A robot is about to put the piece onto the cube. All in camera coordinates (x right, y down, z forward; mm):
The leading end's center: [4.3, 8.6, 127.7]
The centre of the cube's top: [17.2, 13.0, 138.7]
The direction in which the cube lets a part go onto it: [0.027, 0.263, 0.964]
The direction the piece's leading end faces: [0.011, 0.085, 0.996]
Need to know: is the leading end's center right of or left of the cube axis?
Left

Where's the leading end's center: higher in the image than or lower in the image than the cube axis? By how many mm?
Higher, 1.3 mm

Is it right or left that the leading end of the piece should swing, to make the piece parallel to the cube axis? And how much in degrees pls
Right, 1°

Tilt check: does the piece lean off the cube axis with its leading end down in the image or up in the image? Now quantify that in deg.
Up, 10°
